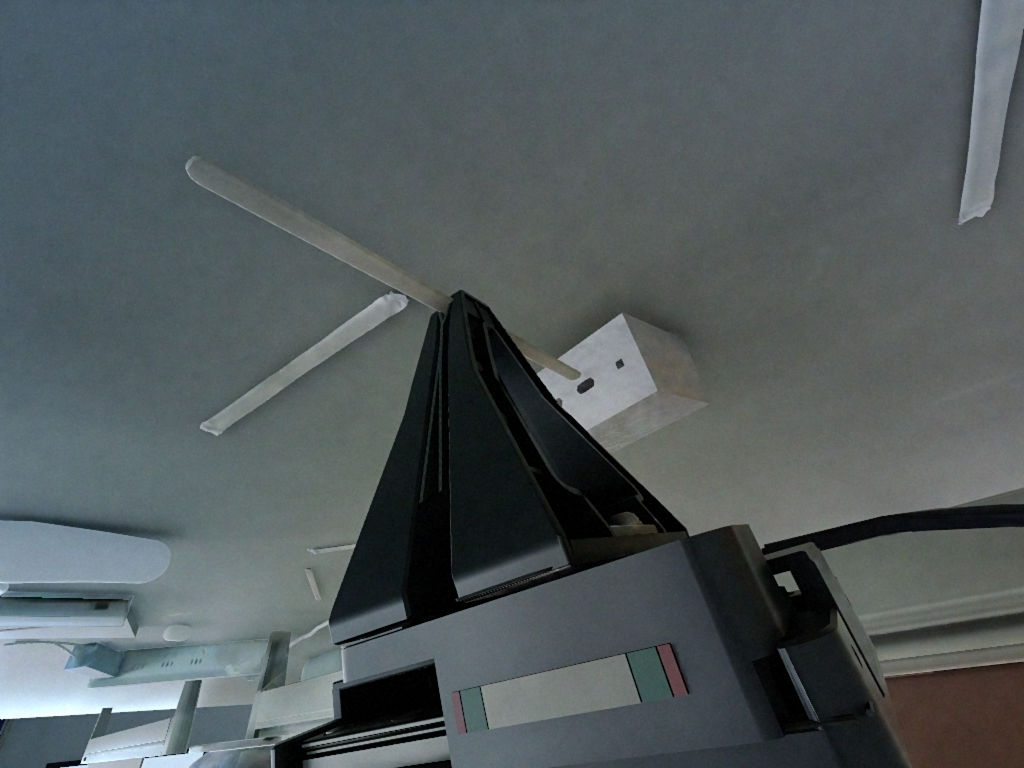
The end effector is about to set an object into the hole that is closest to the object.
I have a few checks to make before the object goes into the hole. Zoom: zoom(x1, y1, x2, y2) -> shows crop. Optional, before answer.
zoom(500, 340, 610, 450)
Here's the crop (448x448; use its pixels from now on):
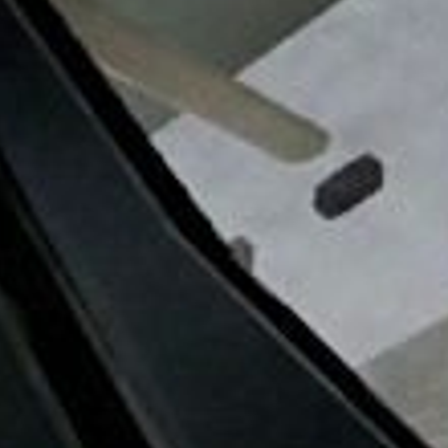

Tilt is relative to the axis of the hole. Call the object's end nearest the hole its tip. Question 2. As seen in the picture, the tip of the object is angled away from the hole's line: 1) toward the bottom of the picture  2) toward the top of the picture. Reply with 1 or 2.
1

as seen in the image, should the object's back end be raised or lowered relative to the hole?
it should be lowered.

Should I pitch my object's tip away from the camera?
No.

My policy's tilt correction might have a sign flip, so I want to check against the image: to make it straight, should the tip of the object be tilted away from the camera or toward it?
The tip should be tilted toward the camera.

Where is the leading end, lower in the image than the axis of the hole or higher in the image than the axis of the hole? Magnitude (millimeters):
higher, 3 mm

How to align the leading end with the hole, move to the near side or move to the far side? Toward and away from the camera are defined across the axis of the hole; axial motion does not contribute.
near side

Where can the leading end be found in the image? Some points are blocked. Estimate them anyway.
(316, 153)

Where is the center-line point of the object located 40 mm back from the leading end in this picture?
(97, 32)

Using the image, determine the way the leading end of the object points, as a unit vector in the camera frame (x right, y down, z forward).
[0.56, 0.24, 0.79]

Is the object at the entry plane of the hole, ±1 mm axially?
no

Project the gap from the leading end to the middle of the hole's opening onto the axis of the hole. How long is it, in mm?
4 mm

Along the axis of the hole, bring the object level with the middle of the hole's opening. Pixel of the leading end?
(338, 158)

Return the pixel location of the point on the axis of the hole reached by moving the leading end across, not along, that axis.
(325, 182)
